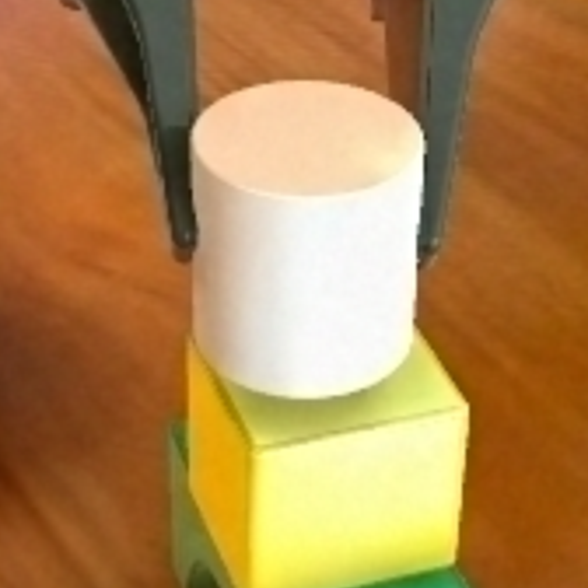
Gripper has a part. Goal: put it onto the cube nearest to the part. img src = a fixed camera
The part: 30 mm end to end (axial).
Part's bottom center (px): (303, 332)

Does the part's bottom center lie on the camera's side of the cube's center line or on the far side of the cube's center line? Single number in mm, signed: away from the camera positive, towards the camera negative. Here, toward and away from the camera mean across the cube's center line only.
-0.6

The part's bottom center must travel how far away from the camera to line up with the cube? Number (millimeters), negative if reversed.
0.6
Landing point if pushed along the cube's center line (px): (302, 368)
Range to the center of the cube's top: 25.1 cm
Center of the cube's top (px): (326, 366)
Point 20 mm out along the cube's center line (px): (330, 239)

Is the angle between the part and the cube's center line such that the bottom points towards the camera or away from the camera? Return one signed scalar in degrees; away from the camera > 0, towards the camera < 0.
1.3
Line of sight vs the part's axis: 53.7°
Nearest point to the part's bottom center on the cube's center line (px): (327, 330)
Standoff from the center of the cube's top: 5.8 mm

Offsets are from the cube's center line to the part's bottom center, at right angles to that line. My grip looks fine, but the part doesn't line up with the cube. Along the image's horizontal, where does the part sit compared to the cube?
To the left of it.
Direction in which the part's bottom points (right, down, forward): [-0.03, 0.82, 0.57]
